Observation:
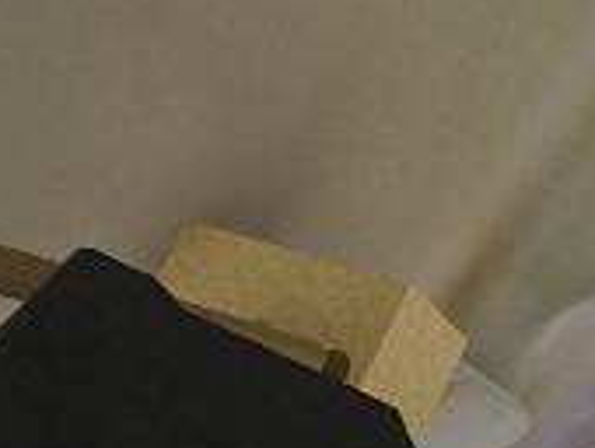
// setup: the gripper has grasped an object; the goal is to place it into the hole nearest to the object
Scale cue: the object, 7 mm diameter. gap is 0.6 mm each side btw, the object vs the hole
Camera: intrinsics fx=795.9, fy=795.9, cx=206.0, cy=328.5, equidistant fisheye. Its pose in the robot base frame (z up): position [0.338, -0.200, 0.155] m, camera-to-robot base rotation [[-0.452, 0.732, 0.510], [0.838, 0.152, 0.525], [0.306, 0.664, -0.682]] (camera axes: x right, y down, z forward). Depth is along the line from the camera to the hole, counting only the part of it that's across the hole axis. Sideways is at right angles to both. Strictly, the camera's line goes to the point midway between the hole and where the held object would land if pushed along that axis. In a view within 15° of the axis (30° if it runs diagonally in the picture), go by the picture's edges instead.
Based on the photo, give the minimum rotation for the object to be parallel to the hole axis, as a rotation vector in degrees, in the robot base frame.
[3, -1, -12]

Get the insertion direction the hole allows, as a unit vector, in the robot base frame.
[0.34, 0.94, 0.00]

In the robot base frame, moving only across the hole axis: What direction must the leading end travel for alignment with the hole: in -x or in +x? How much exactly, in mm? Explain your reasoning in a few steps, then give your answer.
Move down in the image ≈ -0.5 mm, along [0.88, -0.32, 0.35]
Move away from the camera ≈ -2.4 mm, along [0.33, -0.12, -0.94]
x: -0.5 × 0.88 + -2.4 × 0.33 = -1.2 mm
Answer: -x, 1.2 mm

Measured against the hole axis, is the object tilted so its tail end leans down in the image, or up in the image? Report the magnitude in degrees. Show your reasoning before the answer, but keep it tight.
Leading end at (312, 359)
50 mm back along its center line: (90, 295)
If it were straight, that would be at (127, 235)
The difference has a component of 71.1 px down in the image
At about 6.7 px/mm, that's 71.1 / 6.7 = 10.6 mm
Its tail end leans asin(10.6 / 50) = 12° that way, so its leading end points up in the image
Answer: down, 12 degrees

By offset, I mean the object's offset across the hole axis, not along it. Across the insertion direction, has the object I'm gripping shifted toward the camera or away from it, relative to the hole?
It has shifted away from the camera.

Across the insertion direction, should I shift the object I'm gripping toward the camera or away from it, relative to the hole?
I should shift it toward the camera.

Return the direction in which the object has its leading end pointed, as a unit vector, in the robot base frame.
[0.14, 0.99, -0.06]

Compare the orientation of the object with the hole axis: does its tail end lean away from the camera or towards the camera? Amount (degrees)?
away, 1 degree
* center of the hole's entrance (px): (331, 368)
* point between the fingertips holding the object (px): (109, 293)
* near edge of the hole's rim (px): (345, 378)
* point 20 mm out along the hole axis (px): (271, 327)
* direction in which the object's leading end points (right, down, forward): [0.75, 0.21, 0.63]
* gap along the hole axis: 3.5 mm
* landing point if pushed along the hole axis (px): (322, 365)
